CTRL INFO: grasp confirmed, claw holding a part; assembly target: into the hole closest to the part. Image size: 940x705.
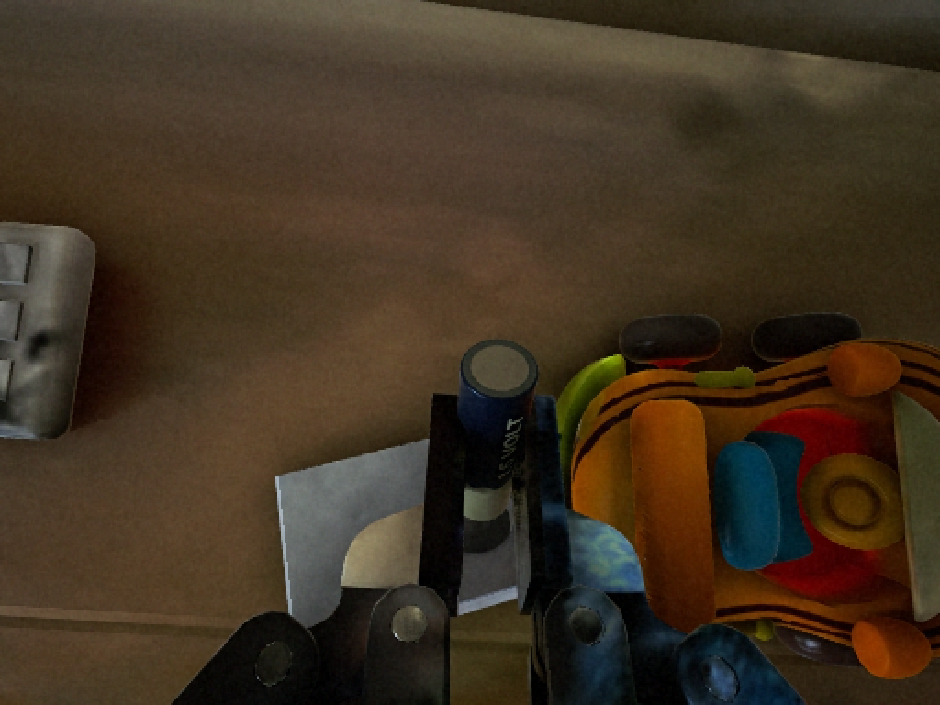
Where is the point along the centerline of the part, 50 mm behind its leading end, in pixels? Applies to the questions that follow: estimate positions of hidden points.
(499, 368)
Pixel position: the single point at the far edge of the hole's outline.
(480, 474)
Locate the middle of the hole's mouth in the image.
(475, 512)
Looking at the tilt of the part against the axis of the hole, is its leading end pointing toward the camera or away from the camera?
toward
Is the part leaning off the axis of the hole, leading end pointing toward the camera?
yes
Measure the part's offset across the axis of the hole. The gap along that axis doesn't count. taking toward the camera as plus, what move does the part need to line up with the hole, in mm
+3.3 mm
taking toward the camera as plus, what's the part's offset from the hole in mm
-3.3 mm
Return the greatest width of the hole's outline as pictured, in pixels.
80 px
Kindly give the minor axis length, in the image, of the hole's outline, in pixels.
78 px
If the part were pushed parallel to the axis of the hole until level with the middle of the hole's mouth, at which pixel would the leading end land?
(480, 499)
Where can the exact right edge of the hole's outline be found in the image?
(514, 518)
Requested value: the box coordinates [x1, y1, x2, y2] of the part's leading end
[452, 471, 508, 523]
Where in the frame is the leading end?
(480, 496)
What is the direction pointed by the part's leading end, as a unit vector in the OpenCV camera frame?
[-0.05, 0.65, 0.76]
